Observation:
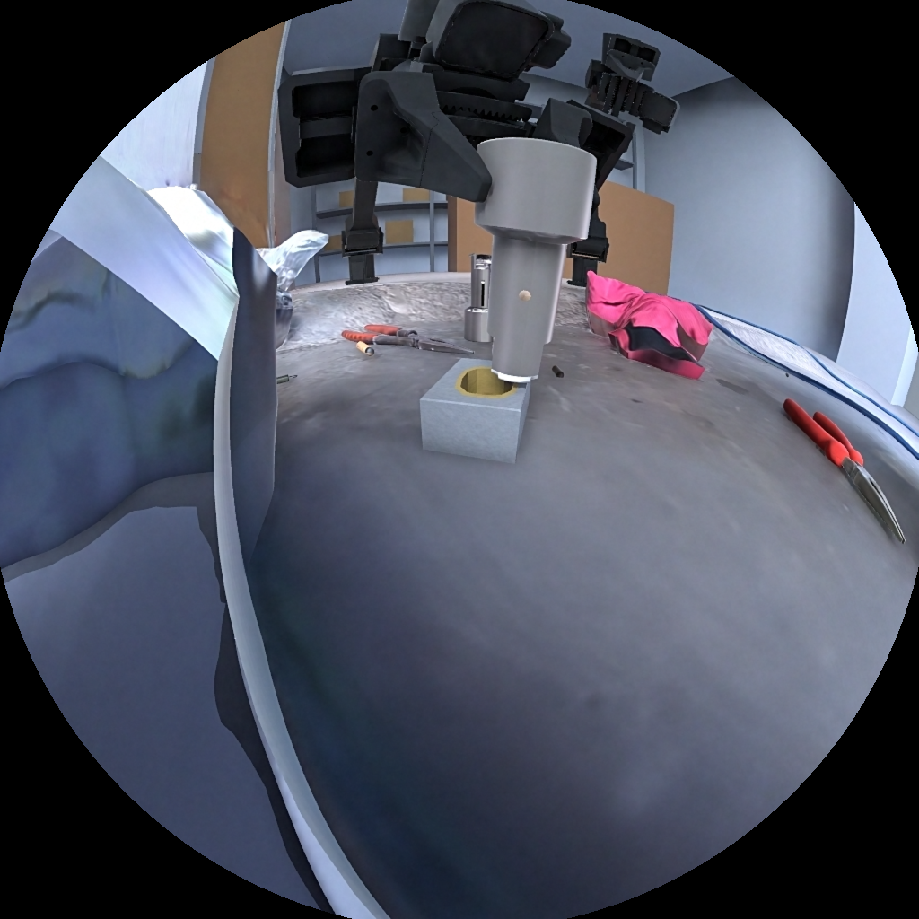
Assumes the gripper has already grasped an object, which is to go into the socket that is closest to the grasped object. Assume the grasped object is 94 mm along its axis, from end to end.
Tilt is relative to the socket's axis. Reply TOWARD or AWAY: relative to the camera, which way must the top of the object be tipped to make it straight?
AWAY
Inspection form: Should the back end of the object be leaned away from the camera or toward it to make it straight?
The back end should be leaned 10° away from the camera.
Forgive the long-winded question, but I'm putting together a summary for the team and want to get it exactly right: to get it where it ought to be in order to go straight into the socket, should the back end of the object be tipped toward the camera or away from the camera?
Away
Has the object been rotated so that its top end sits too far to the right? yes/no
yes
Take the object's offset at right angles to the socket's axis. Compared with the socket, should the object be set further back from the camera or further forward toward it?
Further forward
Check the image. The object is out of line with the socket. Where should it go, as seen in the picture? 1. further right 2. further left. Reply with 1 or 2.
2
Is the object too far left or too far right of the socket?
right
